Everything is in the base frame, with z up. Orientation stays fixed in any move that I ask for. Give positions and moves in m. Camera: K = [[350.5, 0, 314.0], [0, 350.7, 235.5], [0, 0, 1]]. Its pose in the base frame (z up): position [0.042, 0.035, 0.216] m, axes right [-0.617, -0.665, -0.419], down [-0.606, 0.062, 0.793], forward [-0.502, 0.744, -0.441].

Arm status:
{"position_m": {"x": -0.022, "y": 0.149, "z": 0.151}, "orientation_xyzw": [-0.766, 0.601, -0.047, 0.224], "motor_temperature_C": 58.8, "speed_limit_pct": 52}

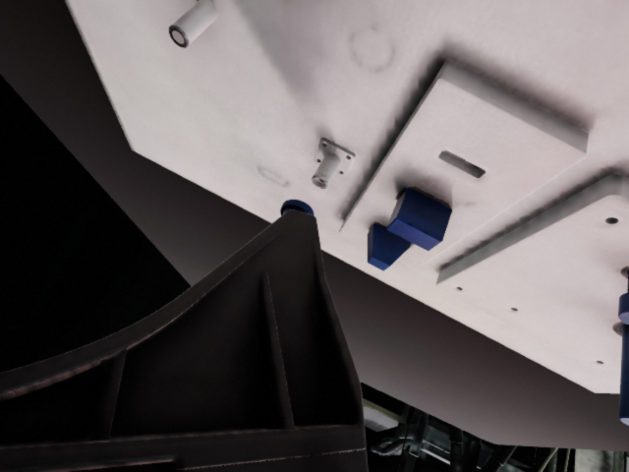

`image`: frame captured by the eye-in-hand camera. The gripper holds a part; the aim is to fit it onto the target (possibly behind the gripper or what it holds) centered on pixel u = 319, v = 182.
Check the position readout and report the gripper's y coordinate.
0.149
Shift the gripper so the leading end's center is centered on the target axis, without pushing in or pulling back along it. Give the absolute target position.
{"x": -0.024, "y": 0.149, "z": 0.151}
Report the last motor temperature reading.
58.8 C
